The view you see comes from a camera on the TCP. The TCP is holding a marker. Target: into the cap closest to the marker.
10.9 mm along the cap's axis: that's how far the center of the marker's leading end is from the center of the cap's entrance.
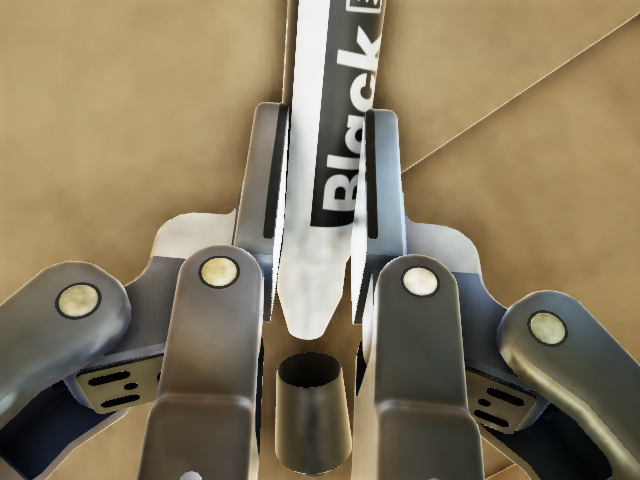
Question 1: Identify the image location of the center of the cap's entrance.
(309, 370)
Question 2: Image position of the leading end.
(306, 330)
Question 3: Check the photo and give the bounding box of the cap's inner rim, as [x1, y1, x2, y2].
[278, 353, 340, 388]
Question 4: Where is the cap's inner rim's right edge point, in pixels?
(340, 367)
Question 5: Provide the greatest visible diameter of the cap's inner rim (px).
63
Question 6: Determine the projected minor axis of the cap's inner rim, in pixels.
35
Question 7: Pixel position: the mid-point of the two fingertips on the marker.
(322, 144)
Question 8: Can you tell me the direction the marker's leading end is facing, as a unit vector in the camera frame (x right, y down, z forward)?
[-0.09, 0.92, 0.38]
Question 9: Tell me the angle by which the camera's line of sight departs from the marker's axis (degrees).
59
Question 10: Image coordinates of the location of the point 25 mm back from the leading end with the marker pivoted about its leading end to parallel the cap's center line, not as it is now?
(300, 226)
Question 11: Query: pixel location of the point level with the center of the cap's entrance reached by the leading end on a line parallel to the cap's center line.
(308, 370)
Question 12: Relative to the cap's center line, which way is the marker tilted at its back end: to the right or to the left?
Right
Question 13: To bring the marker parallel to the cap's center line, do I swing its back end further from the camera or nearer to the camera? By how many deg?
1° further
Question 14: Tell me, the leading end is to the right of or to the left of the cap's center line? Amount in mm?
0.2 mm left
